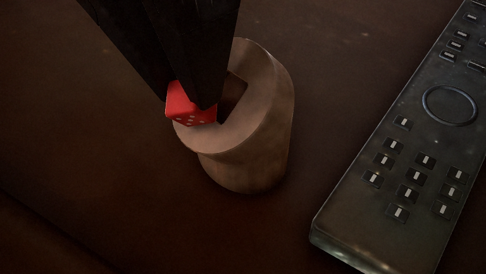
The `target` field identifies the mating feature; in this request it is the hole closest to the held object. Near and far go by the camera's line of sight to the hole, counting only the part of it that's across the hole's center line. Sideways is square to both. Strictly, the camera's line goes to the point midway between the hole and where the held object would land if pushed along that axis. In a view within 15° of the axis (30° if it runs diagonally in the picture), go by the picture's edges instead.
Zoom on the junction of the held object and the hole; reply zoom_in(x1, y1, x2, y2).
zoom_in(120, 20, 270, 170)
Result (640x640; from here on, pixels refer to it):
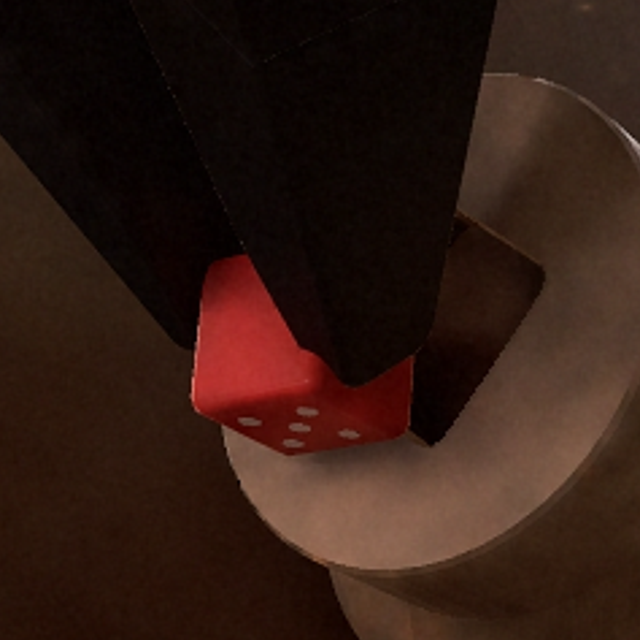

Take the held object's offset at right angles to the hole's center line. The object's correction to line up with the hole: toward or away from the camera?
Toward

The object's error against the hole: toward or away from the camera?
Away

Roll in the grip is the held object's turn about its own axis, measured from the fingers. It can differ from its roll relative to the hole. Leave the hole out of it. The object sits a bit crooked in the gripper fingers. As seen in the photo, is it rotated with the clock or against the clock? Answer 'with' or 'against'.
against

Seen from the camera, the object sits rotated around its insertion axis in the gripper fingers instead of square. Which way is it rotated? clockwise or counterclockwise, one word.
counterclockwise

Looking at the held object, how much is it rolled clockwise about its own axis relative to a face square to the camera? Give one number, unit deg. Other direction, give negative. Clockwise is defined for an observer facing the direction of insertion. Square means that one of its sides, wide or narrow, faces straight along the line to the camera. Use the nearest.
-32
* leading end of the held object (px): (354, 377)
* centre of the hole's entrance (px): (424, 315)
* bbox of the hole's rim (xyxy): [301, 181, 556, 457]
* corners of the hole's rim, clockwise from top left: (418, 181), (556, 270), (430, 457), (301, 357)
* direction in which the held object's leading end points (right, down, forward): [0.52, 0.28, 0.81]
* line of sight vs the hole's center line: 41°
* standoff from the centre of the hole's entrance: 0.0007 m
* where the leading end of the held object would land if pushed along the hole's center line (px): (359, 379)
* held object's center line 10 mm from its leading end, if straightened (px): (285, 337)
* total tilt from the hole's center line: 0°
